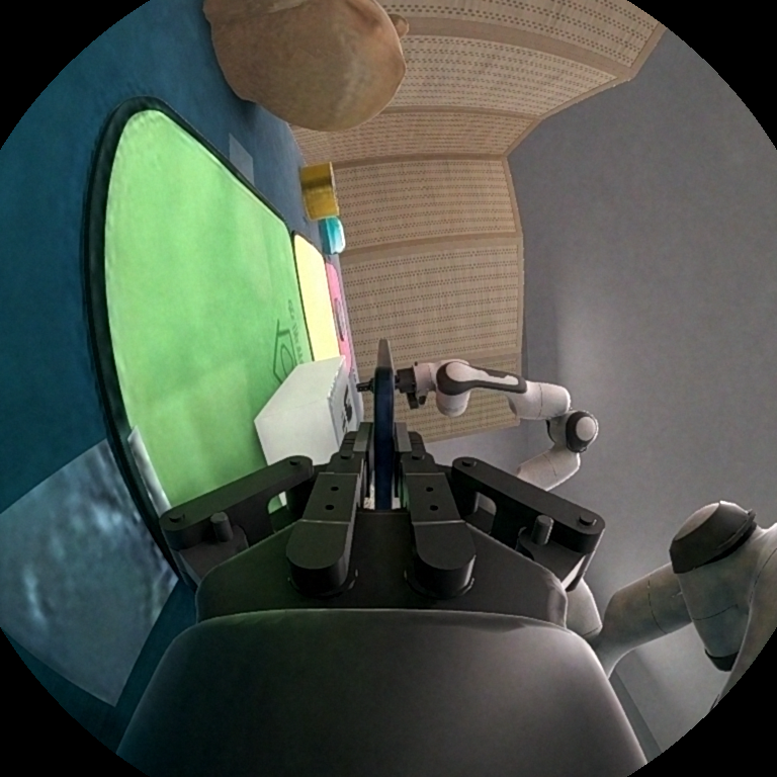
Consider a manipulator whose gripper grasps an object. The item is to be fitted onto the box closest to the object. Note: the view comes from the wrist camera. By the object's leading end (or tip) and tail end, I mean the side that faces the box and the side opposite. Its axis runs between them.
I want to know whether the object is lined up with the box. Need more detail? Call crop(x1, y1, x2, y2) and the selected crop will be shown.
crop(210, 260, 500, 550)
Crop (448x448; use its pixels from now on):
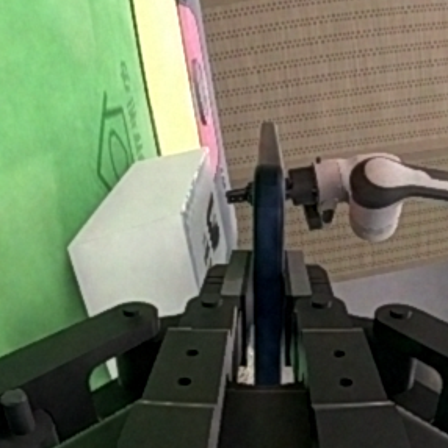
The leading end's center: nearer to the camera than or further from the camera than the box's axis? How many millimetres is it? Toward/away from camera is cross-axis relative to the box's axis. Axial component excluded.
Hard to tell from this view: probably between 14 mm nearer and 12 mm further. A closer look or another angle would help.
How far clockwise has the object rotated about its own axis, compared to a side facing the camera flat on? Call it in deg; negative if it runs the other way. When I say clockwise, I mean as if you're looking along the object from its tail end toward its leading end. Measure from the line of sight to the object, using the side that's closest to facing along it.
-17.5
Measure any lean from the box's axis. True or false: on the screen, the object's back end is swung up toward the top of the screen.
False
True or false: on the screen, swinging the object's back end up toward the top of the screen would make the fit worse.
False
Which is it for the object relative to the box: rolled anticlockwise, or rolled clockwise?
clockwise
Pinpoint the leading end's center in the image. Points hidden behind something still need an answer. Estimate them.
(258, 226)
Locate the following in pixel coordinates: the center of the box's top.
(211, 234)
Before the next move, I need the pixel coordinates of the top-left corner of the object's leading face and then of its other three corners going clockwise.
(261, 119), (260, 247), (253, 422), (252, 174)
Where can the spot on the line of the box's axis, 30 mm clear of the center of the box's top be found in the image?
(274, 224)
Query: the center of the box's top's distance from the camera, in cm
23.1 cm
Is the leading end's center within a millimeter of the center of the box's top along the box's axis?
no
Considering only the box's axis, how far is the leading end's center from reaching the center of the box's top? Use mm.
22 mm
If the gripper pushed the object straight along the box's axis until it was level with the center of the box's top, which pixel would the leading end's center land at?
(210, 234)
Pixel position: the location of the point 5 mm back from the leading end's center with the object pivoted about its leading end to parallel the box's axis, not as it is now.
(268, 224)
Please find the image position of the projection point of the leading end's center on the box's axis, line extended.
(258, 226)
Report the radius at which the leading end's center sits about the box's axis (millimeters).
5
